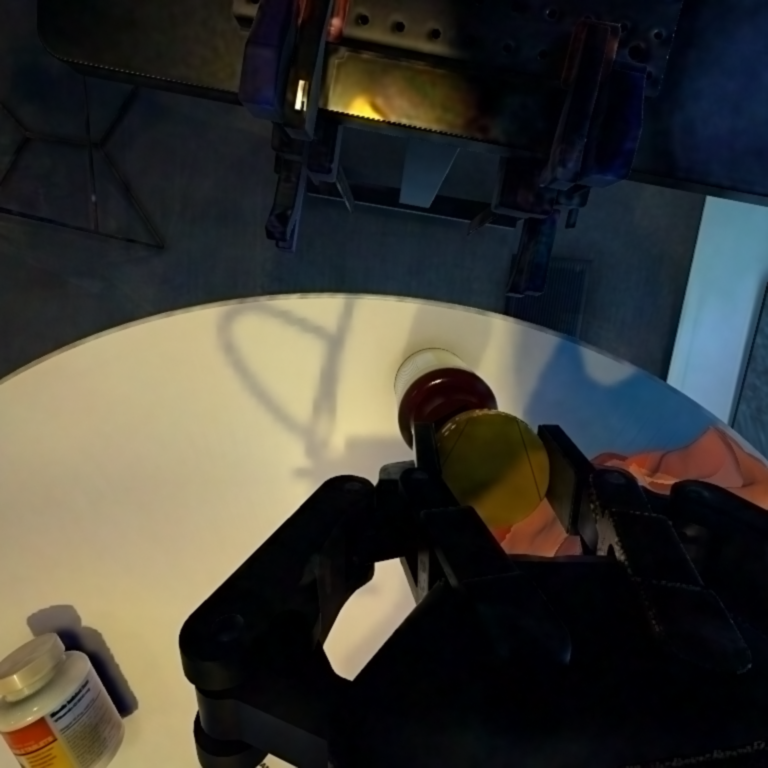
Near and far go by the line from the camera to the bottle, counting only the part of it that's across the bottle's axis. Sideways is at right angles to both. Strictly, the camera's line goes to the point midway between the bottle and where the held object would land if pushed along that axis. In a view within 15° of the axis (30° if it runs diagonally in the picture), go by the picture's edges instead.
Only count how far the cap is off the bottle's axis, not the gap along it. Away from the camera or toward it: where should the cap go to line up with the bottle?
Toward it

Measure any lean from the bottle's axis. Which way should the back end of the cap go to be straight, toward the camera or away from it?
Away from the camera, by 9°.

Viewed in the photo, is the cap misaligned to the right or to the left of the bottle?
Right

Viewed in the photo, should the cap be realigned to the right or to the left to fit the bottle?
Left
